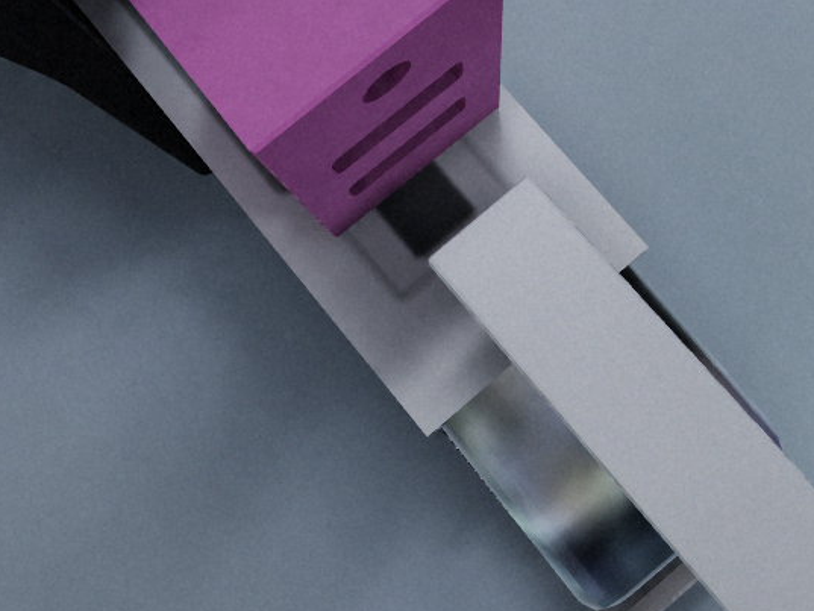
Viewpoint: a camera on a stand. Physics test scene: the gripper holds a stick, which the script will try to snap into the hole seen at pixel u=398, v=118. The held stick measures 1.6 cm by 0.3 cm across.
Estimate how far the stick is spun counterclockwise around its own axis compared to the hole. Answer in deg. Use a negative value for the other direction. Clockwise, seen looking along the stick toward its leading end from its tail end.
-1
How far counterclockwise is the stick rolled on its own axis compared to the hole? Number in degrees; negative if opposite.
-1
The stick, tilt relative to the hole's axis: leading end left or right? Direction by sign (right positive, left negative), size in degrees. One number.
-1
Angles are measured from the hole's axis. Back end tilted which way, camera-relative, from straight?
Toward the camera.
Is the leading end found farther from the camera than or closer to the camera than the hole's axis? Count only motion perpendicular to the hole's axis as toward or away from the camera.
farther
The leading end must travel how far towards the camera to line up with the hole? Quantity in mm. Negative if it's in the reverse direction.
5.6
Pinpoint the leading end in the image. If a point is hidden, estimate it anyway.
(477, 218)
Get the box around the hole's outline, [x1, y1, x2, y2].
[330, 58, 463, 176]
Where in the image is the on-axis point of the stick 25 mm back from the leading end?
(622, 381)
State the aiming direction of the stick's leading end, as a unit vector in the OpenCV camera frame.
[-0.63, -0.73, 0.26]
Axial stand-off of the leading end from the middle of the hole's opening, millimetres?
14.2 mm
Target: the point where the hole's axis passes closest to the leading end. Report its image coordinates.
(476, 211)
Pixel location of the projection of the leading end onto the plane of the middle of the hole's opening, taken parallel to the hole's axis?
(403, 129)
